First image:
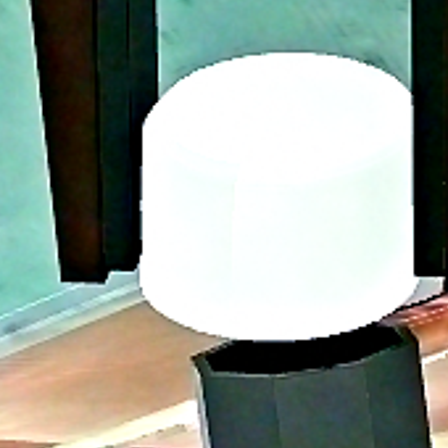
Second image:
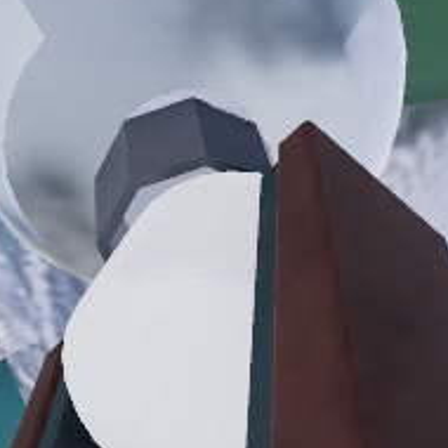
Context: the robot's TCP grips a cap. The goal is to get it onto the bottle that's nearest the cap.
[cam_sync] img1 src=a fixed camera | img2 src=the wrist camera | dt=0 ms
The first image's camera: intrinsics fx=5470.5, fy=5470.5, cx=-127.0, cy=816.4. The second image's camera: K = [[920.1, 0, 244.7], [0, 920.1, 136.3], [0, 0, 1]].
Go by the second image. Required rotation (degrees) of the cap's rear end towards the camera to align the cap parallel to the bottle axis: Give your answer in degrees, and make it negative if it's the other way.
-7

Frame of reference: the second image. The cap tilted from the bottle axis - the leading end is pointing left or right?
right

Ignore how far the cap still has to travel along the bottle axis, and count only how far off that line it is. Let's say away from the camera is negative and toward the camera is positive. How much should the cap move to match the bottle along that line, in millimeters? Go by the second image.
+2 mm

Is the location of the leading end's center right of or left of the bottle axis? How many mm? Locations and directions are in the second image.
right, 4 mm

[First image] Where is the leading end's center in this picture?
(279, 273)

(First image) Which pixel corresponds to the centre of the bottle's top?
(301, 349)

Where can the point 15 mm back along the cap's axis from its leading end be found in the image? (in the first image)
(276, 138)

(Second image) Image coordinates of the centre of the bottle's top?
(199, 242)

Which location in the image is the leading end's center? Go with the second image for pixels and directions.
(243, 285)

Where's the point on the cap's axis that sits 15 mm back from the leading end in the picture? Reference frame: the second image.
(221, 369)

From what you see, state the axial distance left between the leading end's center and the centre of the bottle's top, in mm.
7 mm

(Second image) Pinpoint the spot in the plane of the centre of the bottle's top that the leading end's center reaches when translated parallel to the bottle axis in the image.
(234, 248)

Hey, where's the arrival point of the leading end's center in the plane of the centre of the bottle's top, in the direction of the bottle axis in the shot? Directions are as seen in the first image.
(288, 341)
